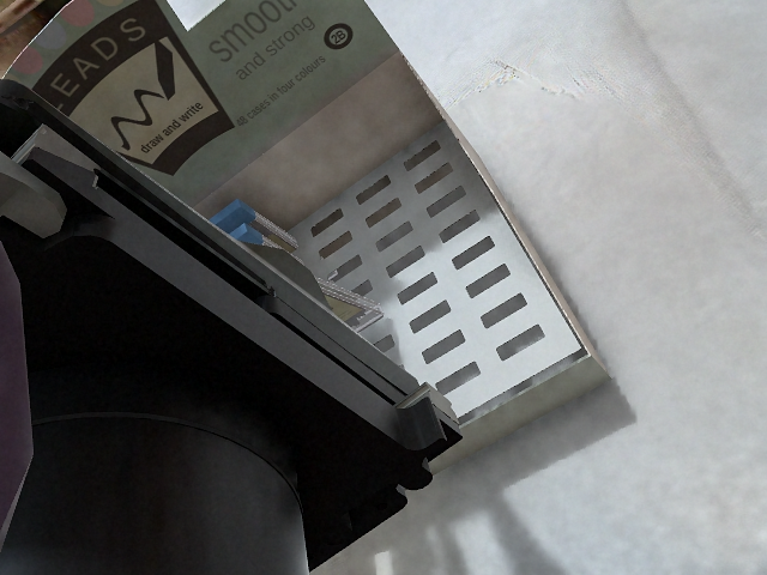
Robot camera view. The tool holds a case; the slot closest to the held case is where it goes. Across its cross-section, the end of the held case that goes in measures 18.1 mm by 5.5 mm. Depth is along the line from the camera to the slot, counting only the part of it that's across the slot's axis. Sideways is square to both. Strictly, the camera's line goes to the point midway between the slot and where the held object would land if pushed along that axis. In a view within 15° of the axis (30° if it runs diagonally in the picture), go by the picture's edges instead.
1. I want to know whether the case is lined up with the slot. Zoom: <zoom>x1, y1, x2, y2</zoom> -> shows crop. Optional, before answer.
<zoom>310, 260, 430, 380</zoom>
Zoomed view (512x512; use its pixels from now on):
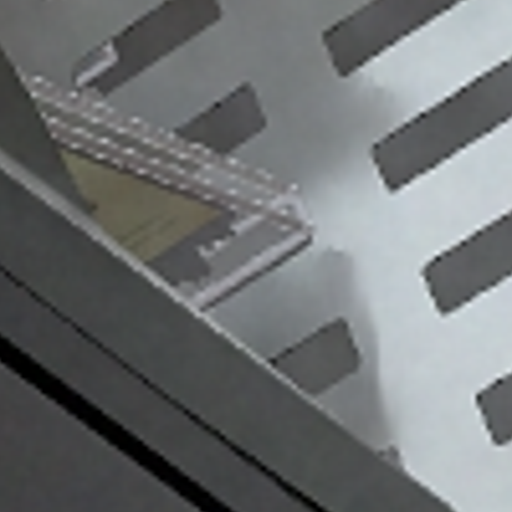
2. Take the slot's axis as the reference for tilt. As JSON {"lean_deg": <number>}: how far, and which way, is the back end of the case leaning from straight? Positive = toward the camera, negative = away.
{"lean_deg": 5}
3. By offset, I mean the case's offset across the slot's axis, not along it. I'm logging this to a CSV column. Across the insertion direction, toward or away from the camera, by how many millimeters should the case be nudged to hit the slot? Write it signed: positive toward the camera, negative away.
-3.8
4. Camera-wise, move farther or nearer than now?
Farther
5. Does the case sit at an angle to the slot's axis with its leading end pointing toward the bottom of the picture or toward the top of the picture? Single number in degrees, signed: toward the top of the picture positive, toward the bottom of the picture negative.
6
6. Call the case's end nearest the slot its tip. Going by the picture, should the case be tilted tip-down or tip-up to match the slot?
tip-down
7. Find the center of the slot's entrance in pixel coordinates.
(230, 266)
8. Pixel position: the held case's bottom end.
(233, 258)
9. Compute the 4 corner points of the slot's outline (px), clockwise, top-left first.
(147, 288), (296, 193), (316, 243), (165, 338)
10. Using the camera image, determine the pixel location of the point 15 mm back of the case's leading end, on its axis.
(145, 227)
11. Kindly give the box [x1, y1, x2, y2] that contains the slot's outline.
[147, 193, 316, 338]
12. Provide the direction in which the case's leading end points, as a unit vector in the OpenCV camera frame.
[0.49, 0.23, 0.84]
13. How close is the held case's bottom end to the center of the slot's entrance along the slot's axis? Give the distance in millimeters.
5.2 mm
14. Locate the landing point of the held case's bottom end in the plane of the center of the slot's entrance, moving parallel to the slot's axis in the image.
(262, 276)
